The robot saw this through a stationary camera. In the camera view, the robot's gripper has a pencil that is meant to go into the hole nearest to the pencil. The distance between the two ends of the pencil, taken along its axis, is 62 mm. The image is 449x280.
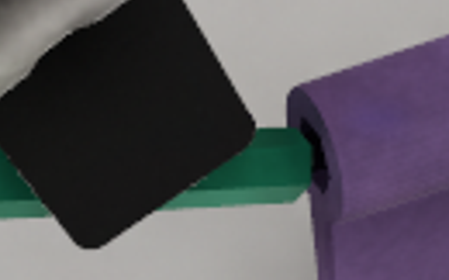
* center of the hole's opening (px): [313, 156]
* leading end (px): [298, 164]
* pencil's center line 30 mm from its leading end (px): [37, 177]
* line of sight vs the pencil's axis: 63.2°
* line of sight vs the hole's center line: 73.7°
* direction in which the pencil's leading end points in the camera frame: [0.98, -0.08, 0.21]
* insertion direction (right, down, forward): [0.95, -0.32, -0.01]
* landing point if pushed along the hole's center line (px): [313, 159]
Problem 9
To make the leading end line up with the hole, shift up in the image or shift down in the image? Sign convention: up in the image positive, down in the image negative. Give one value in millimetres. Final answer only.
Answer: 0
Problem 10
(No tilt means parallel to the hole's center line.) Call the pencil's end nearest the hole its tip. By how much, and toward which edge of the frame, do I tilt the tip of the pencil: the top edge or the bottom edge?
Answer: 14.3° toward the top edge
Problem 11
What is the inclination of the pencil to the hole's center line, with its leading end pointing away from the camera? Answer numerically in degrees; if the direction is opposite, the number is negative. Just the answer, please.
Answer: +12.1
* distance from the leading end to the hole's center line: 1 mm
